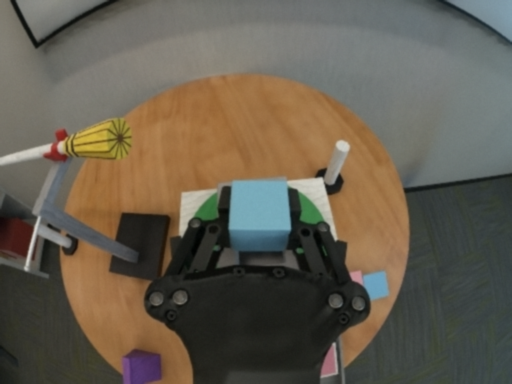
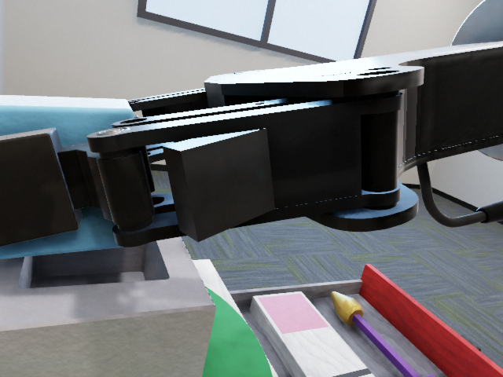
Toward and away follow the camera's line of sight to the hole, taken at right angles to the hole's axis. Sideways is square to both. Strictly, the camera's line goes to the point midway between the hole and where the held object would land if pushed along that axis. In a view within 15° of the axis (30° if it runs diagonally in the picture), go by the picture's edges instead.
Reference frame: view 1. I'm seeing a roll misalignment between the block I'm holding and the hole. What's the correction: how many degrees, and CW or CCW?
4° CCW

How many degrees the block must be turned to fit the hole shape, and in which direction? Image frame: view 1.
4° counterclockwise

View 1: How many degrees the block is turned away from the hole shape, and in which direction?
4° clockwise

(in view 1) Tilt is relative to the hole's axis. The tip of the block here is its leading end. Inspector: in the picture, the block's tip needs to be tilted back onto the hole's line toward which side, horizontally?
Right

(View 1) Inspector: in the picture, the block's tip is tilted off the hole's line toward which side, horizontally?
Left

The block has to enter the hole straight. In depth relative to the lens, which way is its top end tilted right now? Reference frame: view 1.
Away from the lens

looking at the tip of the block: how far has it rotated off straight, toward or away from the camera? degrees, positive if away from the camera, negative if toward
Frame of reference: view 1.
-7°

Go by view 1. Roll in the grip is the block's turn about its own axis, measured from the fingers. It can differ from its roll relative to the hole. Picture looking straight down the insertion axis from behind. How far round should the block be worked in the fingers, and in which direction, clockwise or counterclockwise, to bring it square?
2° clockwise

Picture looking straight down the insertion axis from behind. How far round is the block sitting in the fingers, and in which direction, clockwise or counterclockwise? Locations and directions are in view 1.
2° counterclockwise

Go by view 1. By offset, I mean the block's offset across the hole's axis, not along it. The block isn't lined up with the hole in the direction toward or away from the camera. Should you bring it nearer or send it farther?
Nearer
